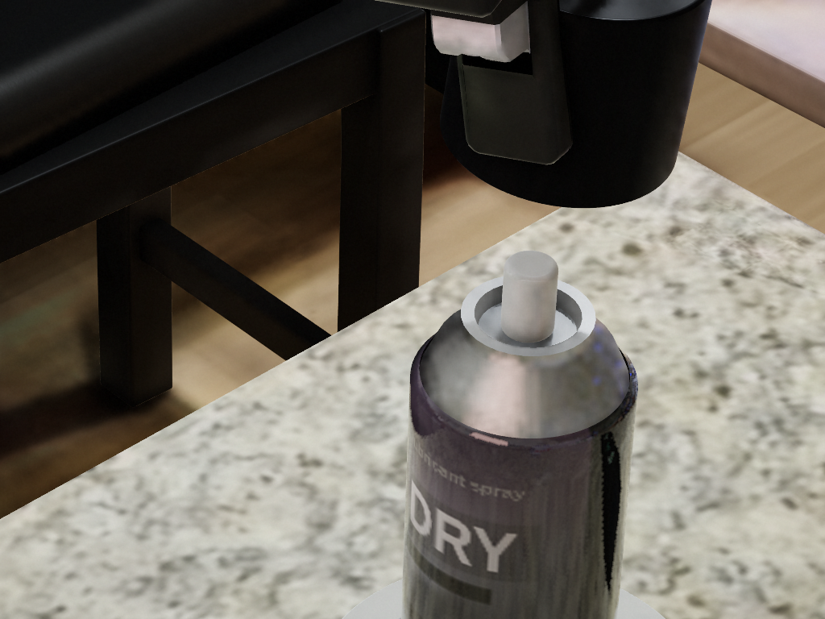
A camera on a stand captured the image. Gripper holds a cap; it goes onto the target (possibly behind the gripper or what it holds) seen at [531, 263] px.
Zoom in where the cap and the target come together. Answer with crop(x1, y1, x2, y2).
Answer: crop(360, 0, 790, 430)
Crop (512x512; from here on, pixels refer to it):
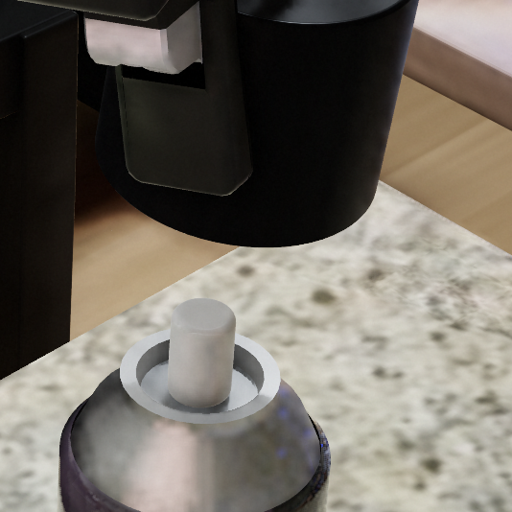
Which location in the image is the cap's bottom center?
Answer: (235, 161)
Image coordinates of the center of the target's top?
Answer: (203, 313)
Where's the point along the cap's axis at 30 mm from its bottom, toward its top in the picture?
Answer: (263, 23)
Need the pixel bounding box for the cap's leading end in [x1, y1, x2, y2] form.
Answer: [94, 79, 376, 248]
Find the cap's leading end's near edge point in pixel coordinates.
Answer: (230, 245)
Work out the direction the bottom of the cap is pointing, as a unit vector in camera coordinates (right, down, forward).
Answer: [-0.13, 0.78, 0.62]
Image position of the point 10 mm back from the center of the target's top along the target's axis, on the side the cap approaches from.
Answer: (206, 269)
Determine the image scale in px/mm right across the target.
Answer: 5.4
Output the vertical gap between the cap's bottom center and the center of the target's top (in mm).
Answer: 32.1 mm
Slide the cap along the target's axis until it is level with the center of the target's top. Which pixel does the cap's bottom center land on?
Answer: (226, 305)
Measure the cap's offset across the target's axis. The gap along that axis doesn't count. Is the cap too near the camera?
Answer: No
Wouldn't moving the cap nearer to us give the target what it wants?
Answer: Yes
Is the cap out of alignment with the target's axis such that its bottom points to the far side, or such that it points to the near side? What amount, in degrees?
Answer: far side, 1 degree
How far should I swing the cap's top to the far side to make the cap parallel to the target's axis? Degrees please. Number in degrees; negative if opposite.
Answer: +1
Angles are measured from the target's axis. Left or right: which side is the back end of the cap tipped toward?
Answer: Right
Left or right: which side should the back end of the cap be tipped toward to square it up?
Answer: Left
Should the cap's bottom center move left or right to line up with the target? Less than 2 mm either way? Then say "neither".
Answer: left
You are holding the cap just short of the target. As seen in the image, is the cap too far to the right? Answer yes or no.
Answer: Yes
